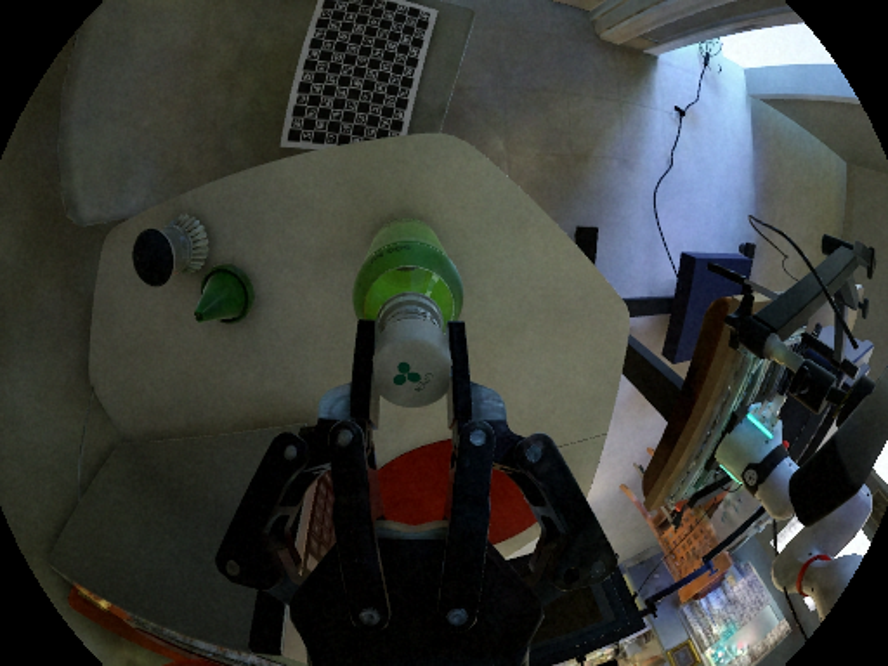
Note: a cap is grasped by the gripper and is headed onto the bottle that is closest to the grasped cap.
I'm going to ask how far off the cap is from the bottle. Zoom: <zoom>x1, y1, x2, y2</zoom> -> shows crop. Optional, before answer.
<zoom>330, 250, 510, 430</zoom>
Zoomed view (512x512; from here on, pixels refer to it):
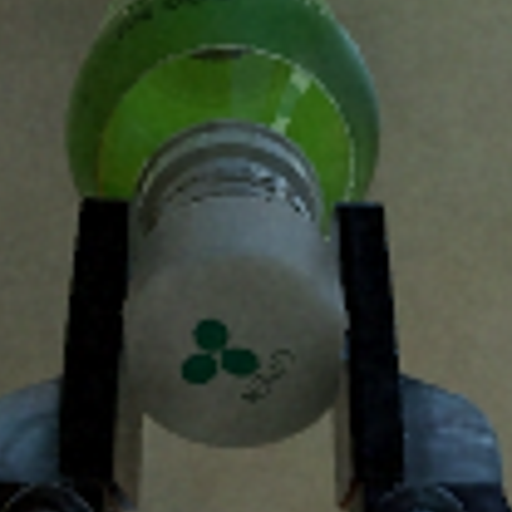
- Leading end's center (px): (236, 291)
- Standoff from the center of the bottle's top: 12 mm
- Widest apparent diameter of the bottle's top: 164 px
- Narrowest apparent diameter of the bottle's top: 143 px
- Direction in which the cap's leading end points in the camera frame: [-0.06, -0.43, 0.90]

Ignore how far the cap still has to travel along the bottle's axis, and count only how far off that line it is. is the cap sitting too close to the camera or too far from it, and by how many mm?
too close to the camera, 2 mm
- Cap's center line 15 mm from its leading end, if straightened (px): (240, 350)
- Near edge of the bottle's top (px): (226, 188)
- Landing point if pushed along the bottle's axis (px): (233, 252)
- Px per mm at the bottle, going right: 6.6

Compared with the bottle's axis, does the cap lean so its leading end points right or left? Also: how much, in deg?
Right, 3 deg

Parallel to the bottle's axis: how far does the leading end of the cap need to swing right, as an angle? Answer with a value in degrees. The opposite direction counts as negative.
-3

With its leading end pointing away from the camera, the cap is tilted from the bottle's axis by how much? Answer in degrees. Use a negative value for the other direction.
1
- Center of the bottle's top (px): (231, 265)
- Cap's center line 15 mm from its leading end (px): (233, 349)
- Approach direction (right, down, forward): [-0.12, -0.44, 0.89]
